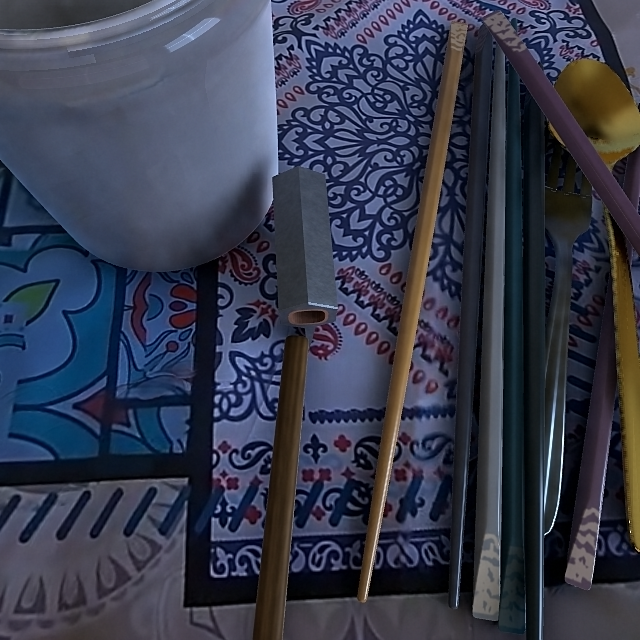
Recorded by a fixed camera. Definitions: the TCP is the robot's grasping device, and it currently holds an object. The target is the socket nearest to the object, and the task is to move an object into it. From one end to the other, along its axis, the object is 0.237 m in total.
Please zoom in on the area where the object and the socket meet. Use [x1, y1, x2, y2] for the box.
[240, 290, 380, 430]
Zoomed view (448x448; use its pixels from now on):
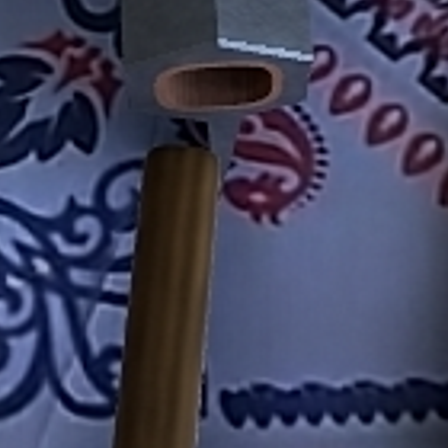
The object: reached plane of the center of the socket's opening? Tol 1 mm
no
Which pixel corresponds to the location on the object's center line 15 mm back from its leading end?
x=168, y=311
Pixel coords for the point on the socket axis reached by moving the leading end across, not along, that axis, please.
x=221, y=123
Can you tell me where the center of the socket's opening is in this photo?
x=218, y=87
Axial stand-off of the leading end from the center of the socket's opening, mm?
3.4 mm
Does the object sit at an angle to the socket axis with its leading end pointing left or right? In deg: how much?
right, 8°
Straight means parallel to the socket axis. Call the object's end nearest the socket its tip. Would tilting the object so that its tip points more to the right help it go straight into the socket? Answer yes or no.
no
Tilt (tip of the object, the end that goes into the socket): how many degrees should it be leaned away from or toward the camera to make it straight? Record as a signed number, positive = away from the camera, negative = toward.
-4°
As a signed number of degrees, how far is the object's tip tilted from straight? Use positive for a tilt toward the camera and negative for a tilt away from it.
-4°
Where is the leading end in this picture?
x=183, y=157
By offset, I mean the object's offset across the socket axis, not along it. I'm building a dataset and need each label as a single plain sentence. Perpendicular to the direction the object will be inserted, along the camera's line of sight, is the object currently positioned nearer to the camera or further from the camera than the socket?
It is positioned further from the camera.
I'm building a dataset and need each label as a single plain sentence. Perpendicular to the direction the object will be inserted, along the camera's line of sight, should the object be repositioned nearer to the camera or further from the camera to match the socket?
It should be repositioned nearer to the camera.
